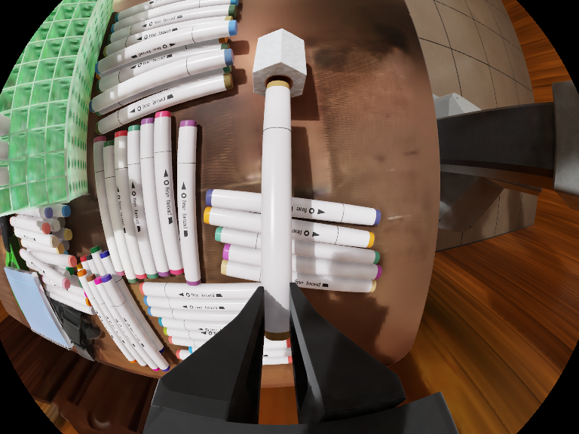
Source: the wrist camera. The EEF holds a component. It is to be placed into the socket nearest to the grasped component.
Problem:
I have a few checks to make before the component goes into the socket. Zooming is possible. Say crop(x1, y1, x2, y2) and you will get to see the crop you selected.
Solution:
crop(190, 40, 330, 180)
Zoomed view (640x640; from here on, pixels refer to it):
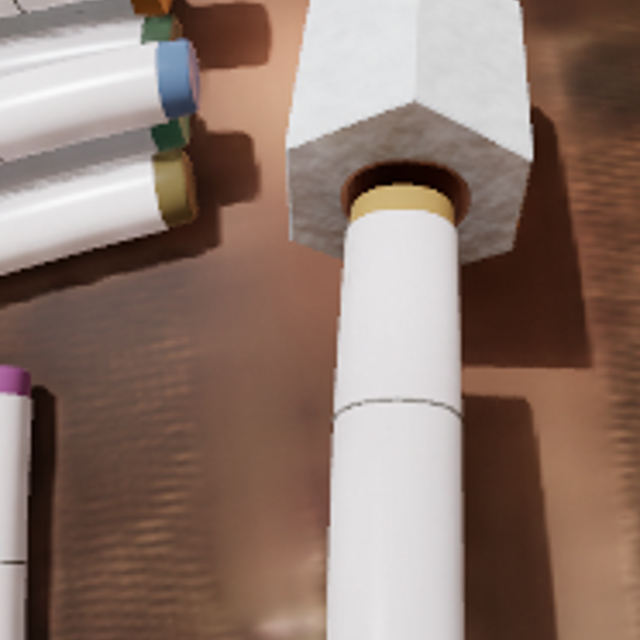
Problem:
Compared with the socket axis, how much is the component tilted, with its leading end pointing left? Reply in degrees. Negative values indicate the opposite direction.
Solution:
0
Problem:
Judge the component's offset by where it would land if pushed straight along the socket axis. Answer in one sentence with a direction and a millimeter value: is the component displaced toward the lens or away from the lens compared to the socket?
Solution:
It is displaced 3.5 mm toward the lens.
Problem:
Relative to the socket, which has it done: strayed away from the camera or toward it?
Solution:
toward
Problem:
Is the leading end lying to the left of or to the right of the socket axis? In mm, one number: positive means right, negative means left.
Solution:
-0.4
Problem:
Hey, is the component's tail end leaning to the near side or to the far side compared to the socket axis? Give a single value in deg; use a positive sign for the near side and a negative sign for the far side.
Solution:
-6
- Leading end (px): (402,209)
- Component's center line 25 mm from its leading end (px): (399,352)
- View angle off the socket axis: 43°
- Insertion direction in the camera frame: [0.00, -0.98, 0.20]
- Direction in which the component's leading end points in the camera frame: [0.00, -1.00, 0.10]
